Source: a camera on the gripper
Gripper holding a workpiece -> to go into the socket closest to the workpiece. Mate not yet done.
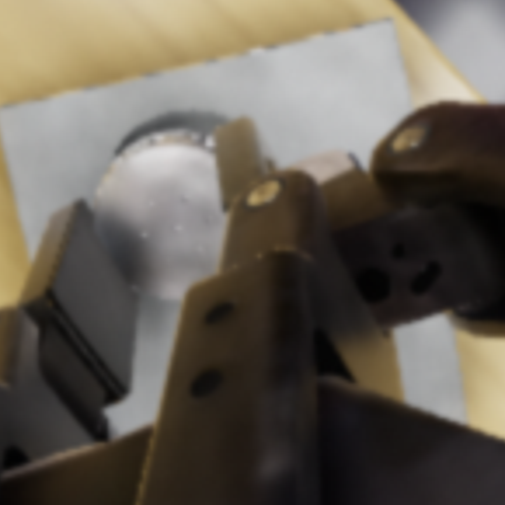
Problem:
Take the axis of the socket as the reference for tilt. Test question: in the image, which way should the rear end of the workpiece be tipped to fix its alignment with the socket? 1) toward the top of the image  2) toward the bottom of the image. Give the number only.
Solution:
1
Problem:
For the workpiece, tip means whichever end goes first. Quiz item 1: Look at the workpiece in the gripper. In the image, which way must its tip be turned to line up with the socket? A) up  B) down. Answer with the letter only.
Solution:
B
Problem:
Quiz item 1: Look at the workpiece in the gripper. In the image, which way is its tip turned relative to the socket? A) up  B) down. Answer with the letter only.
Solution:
A
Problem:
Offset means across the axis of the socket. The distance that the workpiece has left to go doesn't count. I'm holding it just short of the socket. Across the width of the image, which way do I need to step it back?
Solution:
To the right.
